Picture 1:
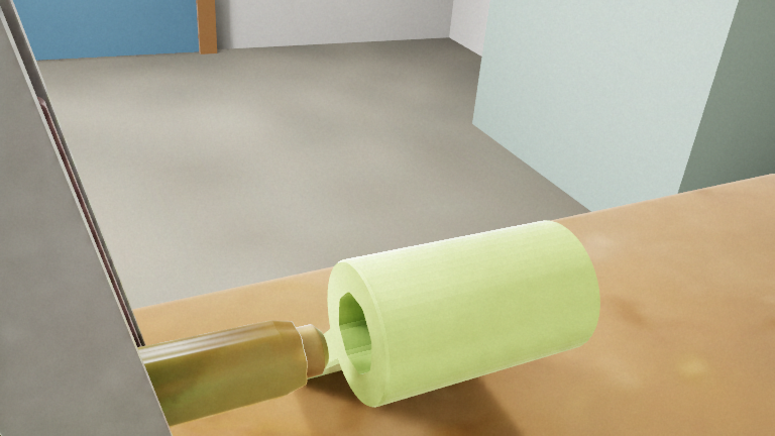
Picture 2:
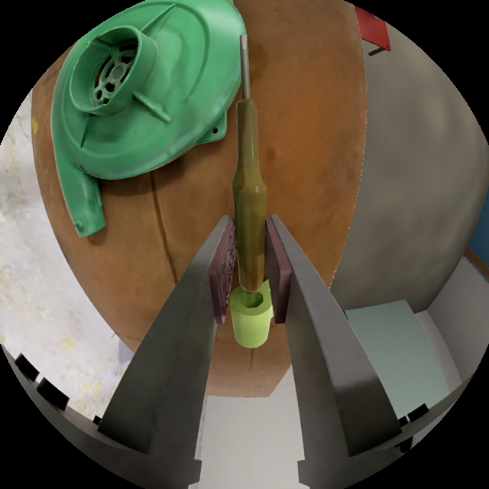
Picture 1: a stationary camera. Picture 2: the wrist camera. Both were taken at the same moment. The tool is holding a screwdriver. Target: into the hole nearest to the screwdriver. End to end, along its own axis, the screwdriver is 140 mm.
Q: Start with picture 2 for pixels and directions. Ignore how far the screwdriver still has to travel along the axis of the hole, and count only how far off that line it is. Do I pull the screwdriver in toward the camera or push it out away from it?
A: Pull it in toward the camera, 1.6 mm.
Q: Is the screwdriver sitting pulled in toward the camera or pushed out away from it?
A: Pushed out away from the camera, 1.6 mm.
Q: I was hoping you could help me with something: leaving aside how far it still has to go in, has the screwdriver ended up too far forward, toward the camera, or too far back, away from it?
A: back
